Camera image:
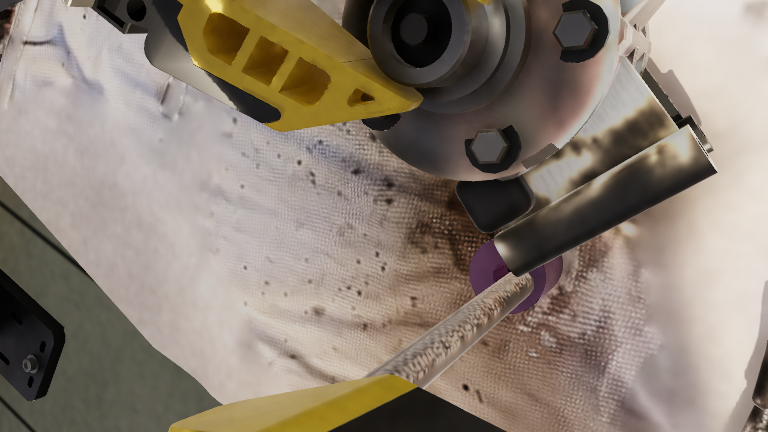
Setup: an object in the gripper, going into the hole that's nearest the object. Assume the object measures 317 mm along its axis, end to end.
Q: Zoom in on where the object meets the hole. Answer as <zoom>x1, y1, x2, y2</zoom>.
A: <zoom>440, 210, 610, 380</zoom>
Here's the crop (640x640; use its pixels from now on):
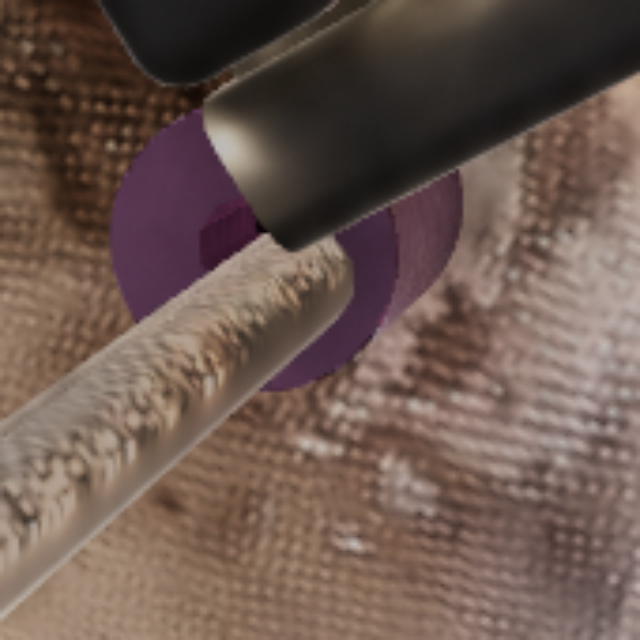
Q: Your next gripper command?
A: Swing the object's back end 3° up in the image, pivoting on its leading end. Move the object 13.1 mm left and 2.5 mm down in the image. Then slide it straight in.
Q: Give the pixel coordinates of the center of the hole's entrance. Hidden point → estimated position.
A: [249, 247]
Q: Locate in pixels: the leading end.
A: [304, 273]
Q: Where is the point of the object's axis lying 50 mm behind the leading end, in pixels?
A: [153, 395]
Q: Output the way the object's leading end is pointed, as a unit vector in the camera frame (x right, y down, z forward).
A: [0.47, -0.13, 0.87]
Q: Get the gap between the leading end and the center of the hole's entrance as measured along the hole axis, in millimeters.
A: 25.4 mm
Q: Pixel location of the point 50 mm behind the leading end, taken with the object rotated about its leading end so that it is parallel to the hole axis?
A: [170, 370]
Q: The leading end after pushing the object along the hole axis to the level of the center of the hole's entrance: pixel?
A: [357, 235]
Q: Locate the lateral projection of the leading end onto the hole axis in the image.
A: [189, 285]
